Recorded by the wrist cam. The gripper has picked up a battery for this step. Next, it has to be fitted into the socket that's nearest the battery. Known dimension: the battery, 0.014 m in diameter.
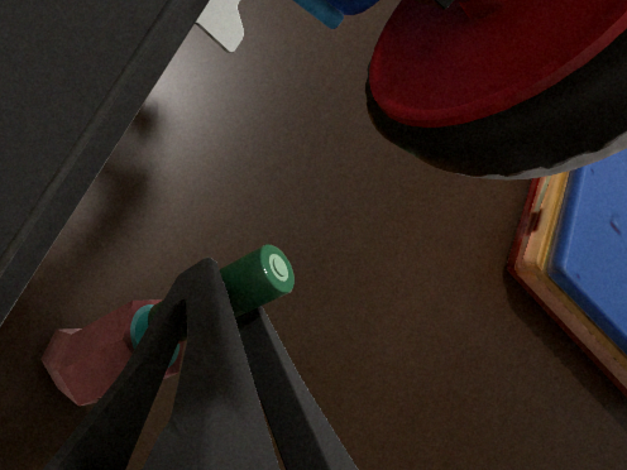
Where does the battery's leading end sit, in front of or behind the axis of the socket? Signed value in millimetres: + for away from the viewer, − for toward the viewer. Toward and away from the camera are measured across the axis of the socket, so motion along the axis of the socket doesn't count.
2.8
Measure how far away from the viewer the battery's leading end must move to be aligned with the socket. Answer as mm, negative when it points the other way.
-2.8
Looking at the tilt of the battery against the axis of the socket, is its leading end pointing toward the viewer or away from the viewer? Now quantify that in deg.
Toward, 0.8°
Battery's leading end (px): [163, 325]
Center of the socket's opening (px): [155, 336]
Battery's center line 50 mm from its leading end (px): [280, 266]
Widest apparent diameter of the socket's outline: 55 px
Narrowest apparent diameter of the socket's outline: 39 px
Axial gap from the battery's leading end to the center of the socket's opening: 2.1 mm
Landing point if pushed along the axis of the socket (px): [159, 327]
